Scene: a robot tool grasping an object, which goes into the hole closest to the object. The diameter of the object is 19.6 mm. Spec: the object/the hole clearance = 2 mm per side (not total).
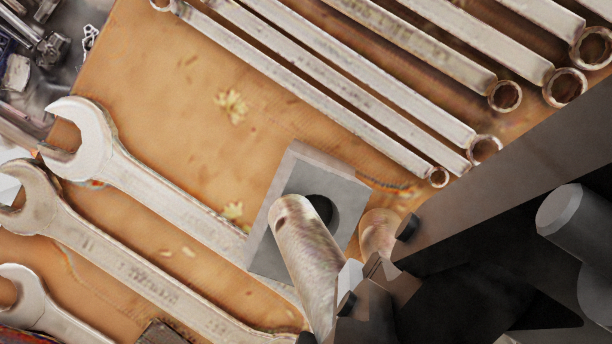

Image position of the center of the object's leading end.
[291, 216]
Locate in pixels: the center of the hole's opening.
[313, 220]
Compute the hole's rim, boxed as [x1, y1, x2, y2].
[286, 194, 339, 246]
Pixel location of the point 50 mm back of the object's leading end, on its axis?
[321, 274]
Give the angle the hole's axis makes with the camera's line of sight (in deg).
21°
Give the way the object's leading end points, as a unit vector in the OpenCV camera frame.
[-0.22, -0.29, 0.93]
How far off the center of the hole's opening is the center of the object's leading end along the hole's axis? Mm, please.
5.2 mm
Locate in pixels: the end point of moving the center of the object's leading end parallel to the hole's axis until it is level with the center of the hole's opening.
[289, 212]
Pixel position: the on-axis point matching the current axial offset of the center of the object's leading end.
[315, 224]
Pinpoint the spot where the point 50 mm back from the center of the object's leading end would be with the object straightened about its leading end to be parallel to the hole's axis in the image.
[316, 261]
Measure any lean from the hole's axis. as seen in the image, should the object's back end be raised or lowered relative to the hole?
it should be raised.
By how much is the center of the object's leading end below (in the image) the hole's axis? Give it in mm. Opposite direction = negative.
-4.3
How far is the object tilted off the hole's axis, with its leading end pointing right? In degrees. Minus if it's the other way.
-2
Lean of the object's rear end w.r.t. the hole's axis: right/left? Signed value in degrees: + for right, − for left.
2
